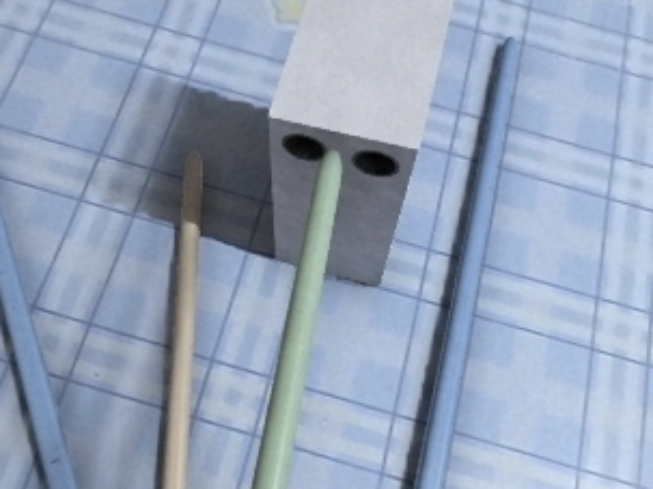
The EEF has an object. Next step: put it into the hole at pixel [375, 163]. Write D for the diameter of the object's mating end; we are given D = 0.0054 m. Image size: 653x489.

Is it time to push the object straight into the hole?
No. Swing the object's back end 4° left, pivoting on its leading end. Move the object 9.2 mm right and 3.5 mm farther from the camera. Then guide it straight in.
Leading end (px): x=333, y=150
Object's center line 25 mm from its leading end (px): x=312, y=258
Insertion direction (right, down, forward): [0.27, -0.88, 0.40]
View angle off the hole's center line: 59°
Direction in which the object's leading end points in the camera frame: [0.19, -0.89, 0.42]
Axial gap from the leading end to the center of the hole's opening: 1.5 mm
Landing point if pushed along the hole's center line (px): x=335, y=144
